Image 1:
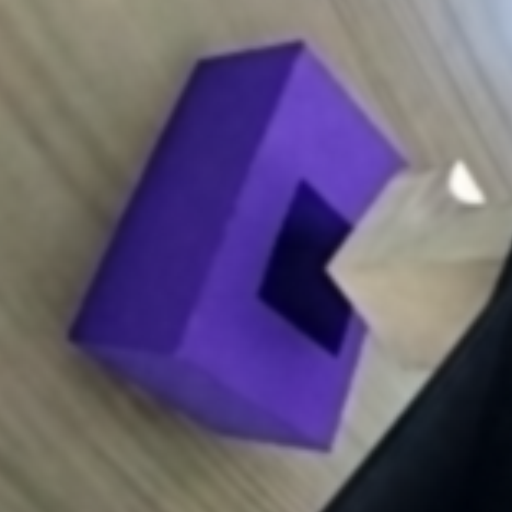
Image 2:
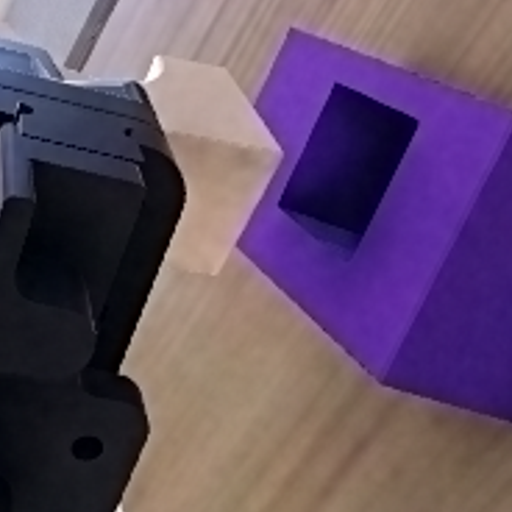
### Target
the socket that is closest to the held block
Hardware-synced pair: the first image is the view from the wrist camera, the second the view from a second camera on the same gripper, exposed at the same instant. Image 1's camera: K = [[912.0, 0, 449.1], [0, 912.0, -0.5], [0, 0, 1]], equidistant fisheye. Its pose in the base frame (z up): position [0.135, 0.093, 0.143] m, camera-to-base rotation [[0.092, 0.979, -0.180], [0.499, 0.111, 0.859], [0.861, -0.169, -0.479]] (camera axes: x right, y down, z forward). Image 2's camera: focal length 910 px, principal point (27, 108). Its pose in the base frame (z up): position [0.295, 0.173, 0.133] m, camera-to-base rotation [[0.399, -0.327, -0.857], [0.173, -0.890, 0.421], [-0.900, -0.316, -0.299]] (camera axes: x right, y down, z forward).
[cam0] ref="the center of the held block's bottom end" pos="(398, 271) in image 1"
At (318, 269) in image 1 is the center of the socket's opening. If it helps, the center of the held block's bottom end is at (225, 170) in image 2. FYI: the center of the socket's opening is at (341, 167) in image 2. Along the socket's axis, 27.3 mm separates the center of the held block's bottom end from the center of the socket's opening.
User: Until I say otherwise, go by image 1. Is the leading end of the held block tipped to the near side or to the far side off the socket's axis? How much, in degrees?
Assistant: Far side, 8 deg

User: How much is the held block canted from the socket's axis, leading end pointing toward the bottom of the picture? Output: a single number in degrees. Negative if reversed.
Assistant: 1

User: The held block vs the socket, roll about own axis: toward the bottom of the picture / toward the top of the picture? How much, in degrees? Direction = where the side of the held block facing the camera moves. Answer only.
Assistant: Up, 17 deg

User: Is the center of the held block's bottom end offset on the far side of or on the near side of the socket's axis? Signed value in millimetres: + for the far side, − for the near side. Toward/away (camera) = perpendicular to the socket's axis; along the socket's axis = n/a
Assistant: -9
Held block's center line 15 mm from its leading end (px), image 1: (458, 269)
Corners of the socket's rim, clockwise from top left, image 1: (300, 175), (372, 246), (337, 359), (255, 295)
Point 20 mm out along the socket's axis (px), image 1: (393, 268)
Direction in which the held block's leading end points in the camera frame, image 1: [-0.78, 0.21, 0.59]
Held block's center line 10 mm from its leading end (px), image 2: (181, 162)
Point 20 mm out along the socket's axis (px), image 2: (262, 138)
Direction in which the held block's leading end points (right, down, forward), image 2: [0.93, 0.17, 0.33]
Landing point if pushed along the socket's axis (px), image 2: (337, 210)
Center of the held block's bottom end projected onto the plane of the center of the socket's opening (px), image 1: (292, 271)
